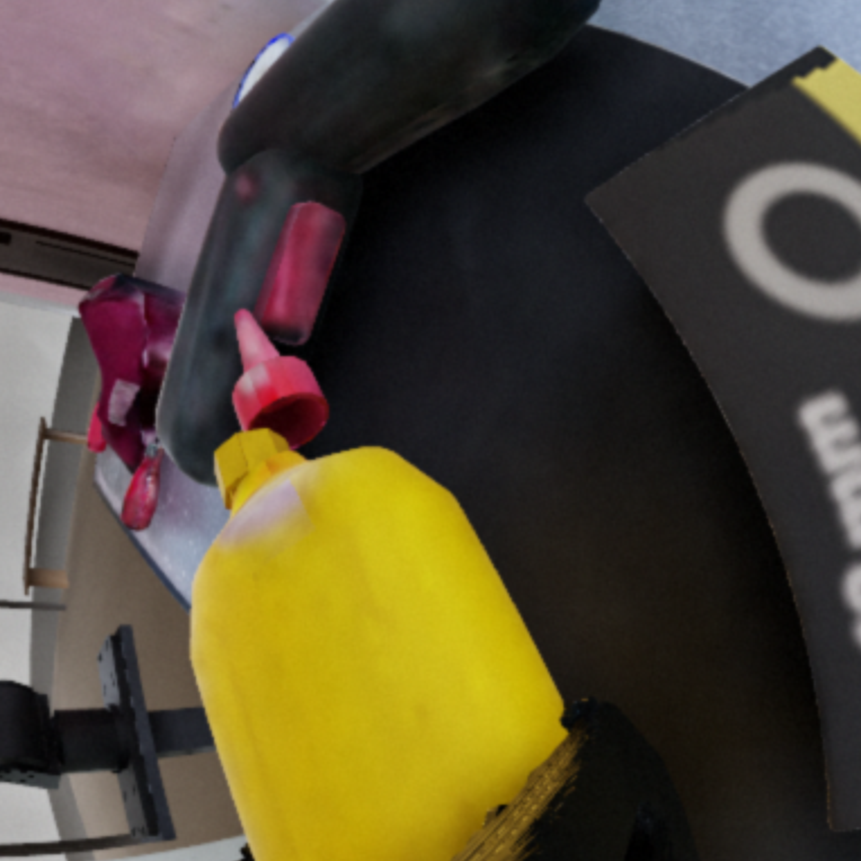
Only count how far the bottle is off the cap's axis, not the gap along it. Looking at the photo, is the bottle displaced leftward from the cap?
Yes
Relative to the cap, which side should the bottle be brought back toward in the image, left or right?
Right
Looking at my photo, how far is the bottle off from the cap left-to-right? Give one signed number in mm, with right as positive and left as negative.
-9.5 mm
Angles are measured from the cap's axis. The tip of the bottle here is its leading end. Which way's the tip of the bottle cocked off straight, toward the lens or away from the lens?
Away
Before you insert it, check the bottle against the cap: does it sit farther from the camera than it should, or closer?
Closer
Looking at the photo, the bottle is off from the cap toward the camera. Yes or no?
Yes
